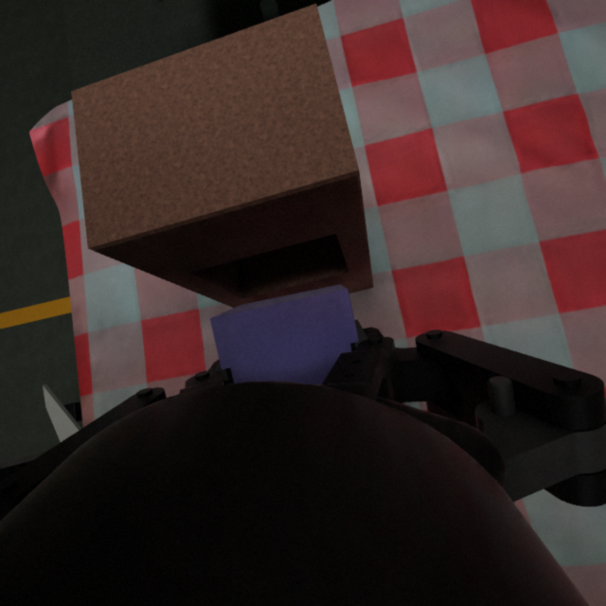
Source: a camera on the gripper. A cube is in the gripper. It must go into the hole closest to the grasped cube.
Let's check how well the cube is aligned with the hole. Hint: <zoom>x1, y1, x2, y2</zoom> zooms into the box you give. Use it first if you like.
<zoom>110, 150, 400, 440</zoom>
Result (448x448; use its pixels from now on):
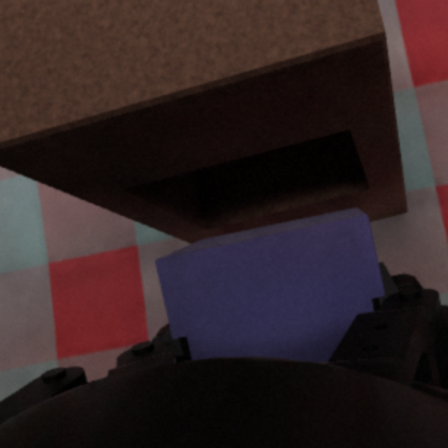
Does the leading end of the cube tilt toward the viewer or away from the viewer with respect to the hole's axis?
toward
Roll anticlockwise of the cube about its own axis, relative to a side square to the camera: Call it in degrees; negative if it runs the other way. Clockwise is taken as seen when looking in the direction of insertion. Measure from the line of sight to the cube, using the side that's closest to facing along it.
+6
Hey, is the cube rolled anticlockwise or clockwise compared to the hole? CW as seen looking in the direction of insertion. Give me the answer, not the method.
clockwise
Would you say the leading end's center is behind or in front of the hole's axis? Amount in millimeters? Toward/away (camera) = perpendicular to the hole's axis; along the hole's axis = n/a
behind, 4 mm
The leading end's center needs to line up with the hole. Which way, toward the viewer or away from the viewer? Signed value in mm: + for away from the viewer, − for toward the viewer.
-4
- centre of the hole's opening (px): (264, 189)
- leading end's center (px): (270, 228)
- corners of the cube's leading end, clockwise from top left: (153, 257), (200, 239), (357, 206), (367, 212)
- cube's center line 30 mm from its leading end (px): (293, 335)
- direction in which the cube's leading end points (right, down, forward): [-0.21, -0.98, -0.06]
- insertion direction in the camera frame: [-0.20, -0.96, 0.20]
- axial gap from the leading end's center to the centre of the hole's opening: 10 mm
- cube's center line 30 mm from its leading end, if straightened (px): (292, 337)
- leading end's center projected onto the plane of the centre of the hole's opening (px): (263, 193)
